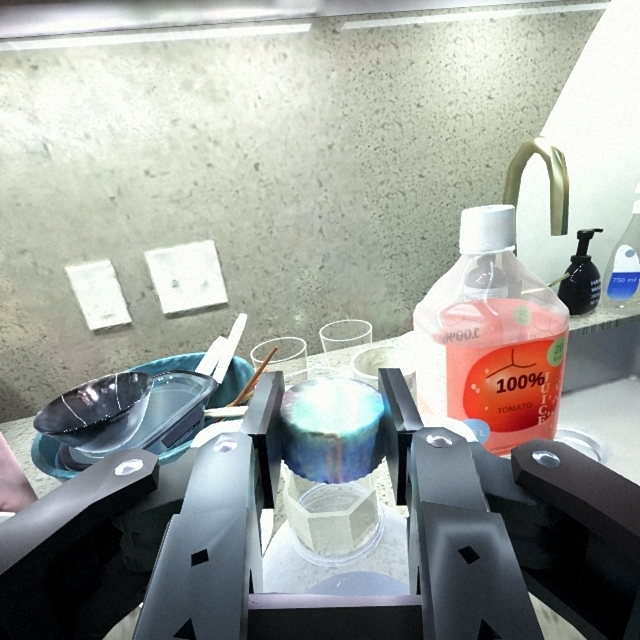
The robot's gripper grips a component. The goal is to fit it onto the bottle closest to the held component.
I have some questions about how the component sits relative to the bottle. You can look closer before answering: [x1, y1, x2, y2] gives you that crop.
[240, 340, 460, 560]
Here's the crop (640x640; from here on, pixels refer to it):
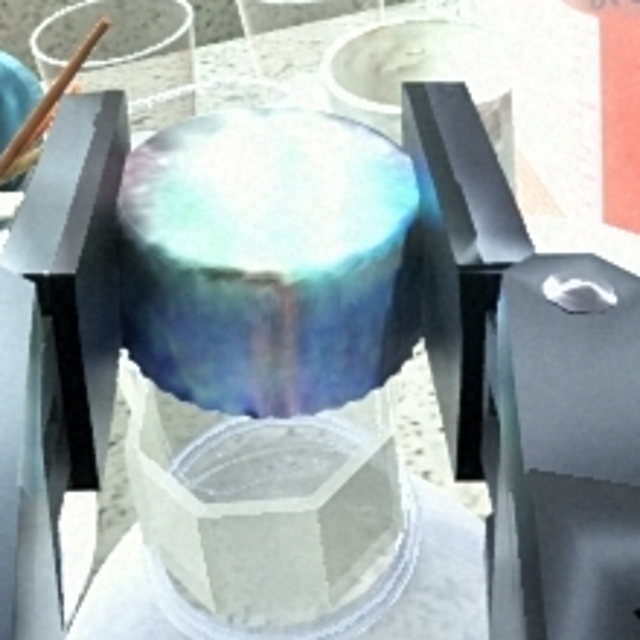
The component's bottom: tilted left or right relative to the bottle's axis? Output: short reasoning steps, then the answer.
Bottom at [268, 305]
10 mm back along its center line: [267, 226]
If it were straight, that would be at [257, 229]
The difference has a component of 10.4 px right
At about 9.43 px/mm, that's 10.4 / 9.43 = 1.1 mm
Its upper end leans asin(1.1 / 10) = 6° that way, so its bottom points left
Answer: left
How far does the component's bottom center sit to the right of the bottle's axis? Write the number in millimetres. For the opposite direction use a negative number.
2.6
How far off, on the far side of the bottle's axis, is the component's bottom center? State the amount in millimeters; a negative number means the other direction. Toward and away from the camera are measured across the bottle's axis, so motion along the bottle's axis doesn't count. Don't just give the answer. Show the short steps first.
Bottom at [268, 305], bottle at [258, 400]
Gap along the axis ≈ 3.4 mm
Pushed straight on, it lands at [272, 329]
Its miss has a component of 67.6 px to the far side
Scale that way ≈ 6.87 px/mm
Offset = 67.6 / 6.87 = 9.8 mm
Answer: 9.8
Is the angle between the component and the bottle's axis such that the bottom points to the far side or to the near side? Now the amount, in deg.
near side, 1 deg
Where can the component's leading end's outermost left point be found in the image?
[113, 317]
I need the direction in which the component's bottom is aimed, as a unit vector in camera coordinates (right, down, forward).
[0.03, 0.95, 0.32]
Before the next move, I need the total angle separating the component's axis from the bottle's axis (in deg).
6 deg
